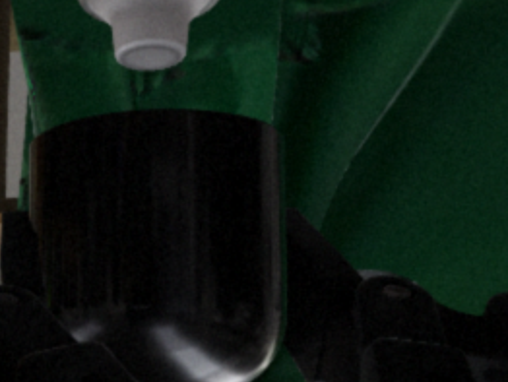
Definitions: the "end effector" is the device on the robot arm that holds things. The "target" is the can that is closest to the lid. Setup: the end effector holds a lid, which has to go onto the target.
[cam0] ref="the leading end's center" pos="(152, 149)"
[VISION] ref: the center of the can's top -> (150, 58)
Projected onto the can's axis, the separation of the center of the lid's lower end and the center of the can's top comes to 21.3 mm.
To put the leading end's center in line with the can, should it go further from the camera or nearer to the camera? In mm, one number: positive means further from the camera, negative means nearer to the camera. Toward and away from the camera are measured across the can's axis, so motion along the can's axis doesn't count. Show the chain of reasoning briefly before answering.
Leading end at (152, 149), can at (150, 58)
Gap along the axis ≈ 21.3 mm
Pushed straight on, it lands at (152, 55)
Its miss has a component of 2.8 px nearer to the camera
Scale that way ≈ 1.82 px/mm
Offset = 2.8 / 1.82 = 1.5 mm
=> +1.5
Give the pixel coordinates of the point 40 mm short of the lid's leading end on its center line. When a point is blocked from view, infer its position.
(154, 335)
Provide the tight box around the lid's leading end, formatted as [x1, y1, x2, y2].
[28, 107, 283, 178]
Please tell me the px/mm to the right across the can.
4.6
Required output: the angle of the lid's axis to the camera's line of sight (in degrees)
74 degrees
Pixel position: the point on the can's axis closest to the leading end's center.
(150, 151)
